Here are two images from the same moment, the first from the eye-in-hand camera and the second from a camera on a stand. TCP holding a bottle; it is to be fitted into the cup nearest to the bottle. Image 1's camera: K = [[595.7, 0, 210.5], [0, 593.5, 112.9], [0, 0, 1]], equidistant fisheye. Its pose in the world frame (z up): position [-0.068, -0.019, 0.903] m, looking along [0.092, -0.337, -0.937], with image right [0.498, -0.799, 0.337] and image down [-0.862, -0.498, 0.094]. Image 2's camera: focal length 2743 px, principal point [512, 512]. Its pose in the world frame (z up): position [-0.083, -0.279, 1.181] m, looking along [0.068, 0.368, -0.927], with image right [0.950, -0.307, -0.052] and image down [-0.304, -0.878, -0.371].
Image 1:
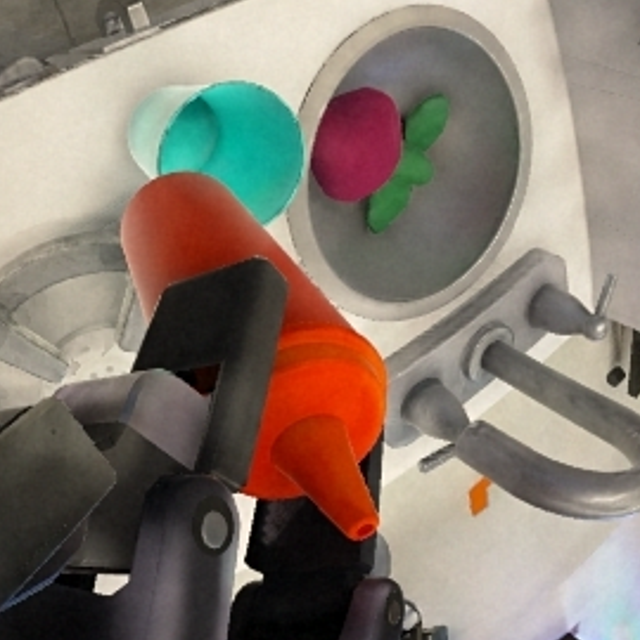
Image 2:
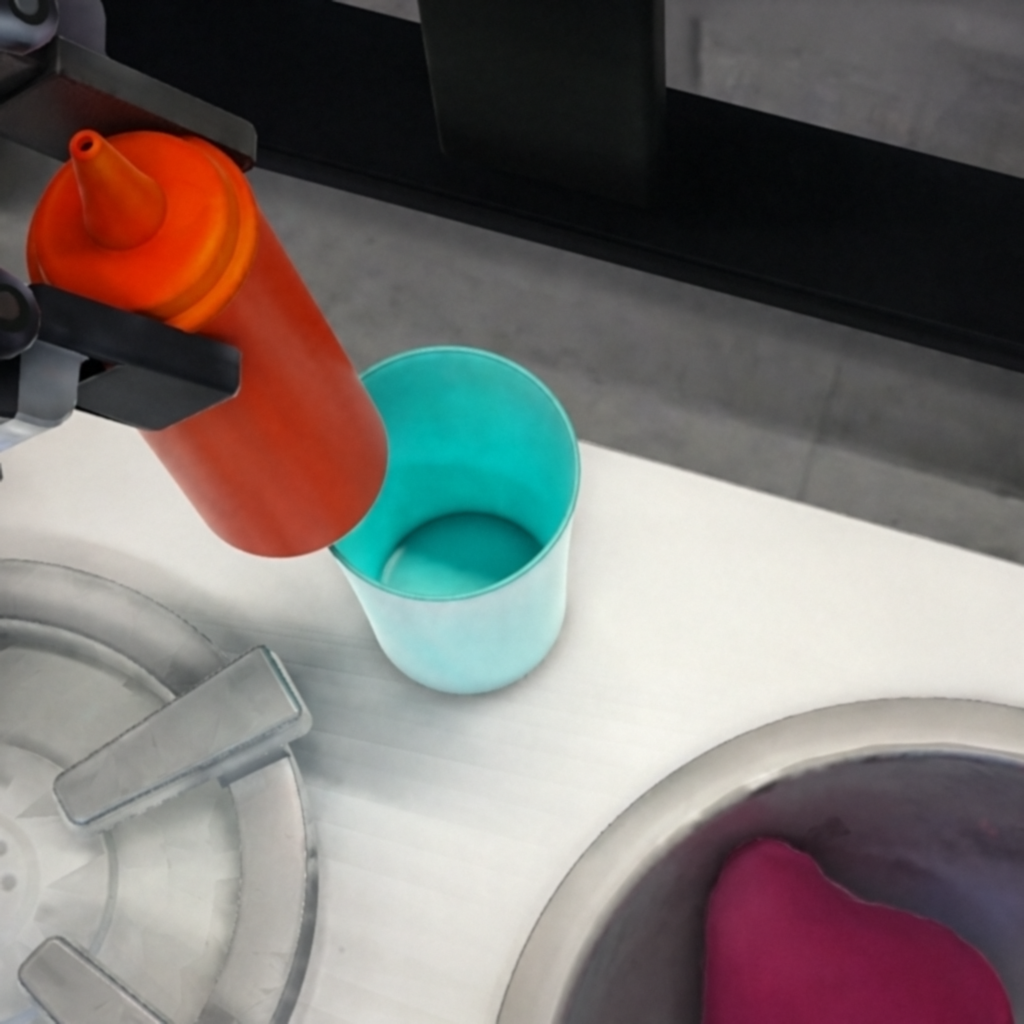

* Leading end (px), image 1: [181, 229]
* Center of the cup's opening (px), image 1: [235, 161]
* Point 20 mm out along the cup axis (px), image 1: [262, 173]
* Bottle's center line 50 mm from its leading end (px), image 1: [230, 312]
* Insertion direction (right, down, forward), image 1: [-0.34, -0.09, 0.94]
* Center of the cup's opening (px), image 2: [442, 470]
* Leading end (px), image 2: [289, 464]
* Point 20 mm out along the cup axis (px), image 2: [433, 424]
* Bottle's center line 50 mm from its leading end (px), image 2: [211, 342]
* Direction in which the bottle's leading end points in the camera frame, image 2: [0.17, 0.36, 0.92]
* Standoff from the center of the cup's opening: 6.9 mm
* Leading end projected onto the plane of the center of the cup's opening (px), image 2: [294, 479]
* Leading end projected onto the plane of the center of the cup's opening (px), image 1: [175, 222]
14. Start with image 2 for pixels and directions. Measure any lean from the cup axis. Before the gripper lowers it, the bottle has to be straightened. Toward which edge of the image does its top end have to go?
Right
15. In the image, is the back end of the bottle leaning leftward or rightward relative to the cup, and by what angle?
Leftward, 6.6°
